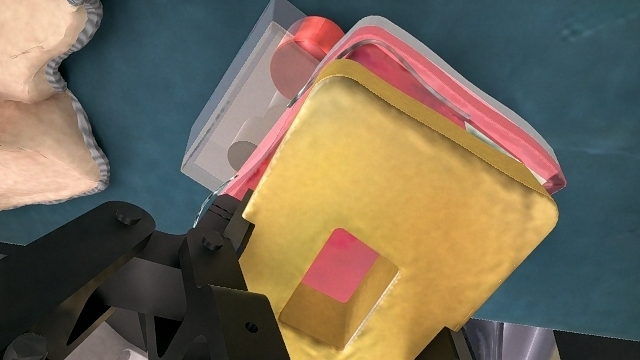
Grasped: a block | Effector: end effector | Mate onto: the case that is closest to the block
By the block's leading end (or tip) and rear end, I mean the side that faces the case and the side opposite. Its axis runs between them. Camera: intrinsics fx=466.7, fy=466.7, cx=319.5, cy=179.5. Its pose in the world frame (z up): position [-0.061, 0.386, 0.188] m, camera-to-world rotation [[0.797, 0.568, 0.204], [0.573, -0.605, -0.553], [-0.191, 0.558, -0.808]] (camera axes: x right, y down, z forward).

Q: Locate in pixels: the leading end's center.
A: (341,252)
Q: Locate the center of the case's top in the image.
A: (345,223)
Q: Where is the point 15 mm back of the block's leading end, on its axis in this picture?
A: (338,278)
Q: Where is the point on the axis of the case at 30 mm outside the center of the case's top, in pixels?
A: (331,283)
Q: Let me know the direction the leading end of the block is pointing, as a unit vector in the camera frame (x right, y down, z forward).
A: [0.10, -0.40, 0.91]
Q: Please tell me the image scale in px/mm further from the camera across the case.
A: 2.1
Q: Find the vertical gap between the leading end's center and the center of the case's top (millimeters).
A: 16.2
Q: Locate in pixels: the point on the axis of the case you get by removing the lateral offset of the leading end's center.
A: (338,253)
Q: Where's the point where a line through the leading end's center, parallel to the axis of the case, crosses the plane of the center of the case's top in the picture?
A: (347,222)
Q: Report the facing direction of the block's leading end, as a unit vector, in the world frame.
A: [0.03, -0.20, -0.98]
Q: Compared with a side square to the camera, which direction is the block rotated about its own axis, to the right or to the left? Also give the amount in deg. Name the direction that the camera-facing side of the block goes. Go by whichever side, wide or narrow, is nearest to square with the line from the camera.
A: 26° right
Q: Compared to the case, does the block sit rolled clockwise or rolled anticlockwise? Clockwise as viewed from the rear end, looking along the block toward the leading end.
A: anticlockwise
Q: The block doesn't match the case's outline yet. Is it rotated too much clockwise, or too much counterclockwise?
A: It's rotated too much counterclockwise.
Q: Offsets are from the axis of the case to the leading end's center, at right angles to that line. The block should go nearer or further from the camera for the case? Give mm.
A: Further, 0.8 mm.
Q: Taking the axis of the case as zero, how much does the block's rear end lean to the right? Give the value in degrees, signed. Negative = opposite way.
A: 4
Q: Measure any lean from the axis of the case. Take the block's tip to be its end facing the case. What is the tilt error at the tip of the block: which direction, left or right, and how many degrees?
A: Left, 4°
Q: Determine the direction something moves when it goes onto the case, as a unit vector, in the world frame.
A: [0.00, 0.00, -1.00]
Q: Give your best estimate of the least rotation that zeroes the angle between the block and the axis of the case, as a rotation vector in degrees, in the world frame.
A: [12, 2, 0]
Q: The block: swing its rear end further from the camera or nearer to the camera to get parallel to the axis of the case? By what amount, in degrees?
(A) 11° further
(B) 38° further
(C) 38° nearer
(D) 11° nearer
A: A
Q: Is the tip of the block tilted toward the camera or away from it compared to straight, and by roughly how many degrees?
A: Away from the camera, 11°
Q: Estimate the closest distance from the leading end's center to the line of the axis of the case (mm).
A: 1.0
